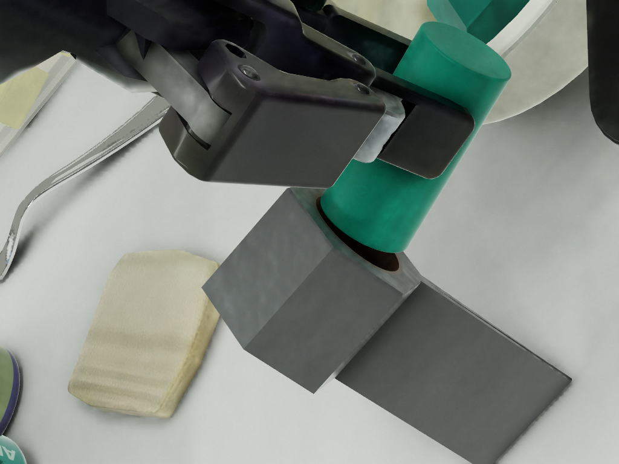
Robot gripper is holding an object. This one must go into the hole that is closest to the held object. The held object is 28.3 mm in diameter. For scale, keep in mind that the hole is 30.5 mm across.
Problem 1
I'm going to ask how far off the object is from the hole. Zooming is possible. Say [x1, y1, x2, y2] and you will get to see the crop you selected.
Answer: [240, 0, 560, 320]
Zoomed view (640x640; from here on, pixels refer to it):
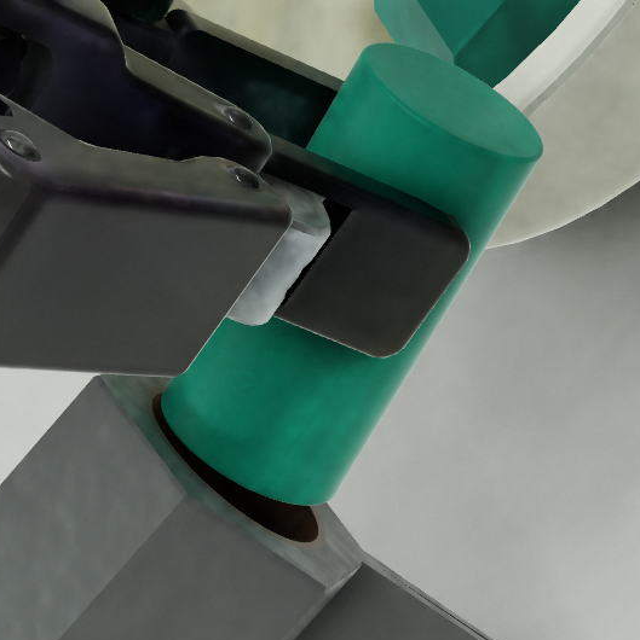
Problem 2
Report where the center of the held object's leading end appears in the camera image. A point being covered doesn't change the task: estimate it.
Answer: (248, 445)
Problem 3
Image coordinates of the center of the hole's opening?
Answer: (235, 467)
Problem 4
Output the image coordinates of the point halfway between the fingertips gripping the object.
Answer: (392, 225)
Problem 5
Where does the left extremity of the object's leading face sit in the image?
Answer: (163, 392)
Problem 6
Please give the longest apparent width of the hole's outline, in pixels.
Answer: 215 px
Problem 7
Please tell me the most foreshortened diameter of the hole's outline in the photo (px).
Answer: 62 px
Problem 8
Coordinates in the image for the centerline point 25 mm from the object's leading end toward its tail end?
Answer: (332, 303)
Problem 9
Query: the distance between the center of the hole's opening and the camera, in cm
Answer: 64.4 cm
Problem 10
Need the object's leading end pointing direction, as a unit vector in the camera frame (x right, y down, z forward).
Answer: [-0.46, 0.79, 0.40]
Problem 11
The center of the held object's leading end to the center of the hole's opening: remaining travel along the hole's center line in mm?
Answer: 3.6 mm
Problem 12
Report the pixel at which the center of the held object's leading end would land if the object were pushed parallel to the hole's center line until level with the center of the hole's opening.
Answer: (231, 464)
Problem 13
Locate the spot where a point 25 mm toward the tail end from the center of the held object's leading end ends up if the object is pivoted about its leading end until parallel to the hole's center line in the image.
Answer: (362, 316)
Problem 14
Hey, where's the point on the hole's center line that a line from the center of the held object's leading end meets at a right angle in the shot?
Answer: (251, 448)
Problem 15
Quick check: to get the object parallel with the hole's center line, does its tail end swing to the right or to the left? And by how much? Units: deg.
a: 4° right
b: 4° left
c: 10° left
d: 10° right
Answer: d
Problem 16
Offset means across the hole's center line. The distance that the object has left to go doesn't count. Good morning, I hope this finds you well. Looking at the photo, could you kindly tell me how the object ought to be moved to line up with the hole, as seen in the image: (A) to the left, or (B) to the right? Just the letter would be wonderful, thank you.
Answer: B
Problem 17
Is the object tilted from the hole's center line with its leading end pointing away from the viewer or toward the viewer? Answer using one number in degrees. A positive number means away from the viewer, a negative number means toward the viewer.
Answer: 7
